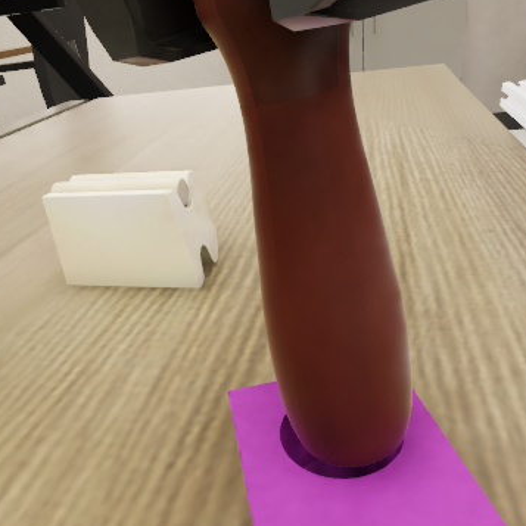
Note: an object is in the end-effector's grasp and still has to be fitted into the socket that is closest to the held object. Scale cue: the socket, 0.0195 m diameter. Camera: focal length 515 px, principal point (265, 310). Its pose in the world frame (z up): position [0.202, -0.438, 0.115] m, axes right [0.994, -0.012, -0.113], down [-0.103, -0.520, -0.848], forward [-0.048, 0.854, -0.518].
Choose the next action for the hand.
Tilt the object's rear end 6 degrees right, pivoting on its leading end. Move the object 1.7 mm left and 1.5 mm away from the camera. Then slide it straight in.

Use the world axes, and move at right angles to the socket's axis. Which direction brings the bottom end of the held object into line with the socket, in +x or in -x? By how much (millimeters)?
1.5 mm -x

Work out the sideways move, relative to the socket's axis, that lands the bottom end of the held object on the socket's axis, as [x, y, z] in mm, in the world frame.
[-1.5, 1.7, 0.0]

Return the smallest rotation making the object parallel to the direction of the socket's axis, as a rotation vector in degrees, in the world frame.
[-1, 6, 0]

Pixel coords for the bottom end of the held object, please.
(352, 426)

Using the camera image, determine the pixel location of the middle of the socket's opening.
(341, 429)

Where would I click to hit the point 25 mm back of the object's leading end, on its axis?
(328, 287)

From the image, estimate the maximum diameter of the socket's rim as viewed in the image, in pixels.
125

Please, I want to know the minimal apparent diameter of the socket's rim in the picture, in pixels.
90

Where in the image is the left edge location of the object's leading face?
(298, 430)

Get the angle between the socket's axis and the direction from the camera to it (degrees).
45

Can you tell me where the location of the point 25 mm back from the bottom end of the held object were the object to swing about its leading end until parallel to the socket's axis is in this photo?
(347, 282)

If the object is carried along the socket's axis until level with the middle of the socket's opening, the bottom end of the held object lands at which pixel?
(352, 435)
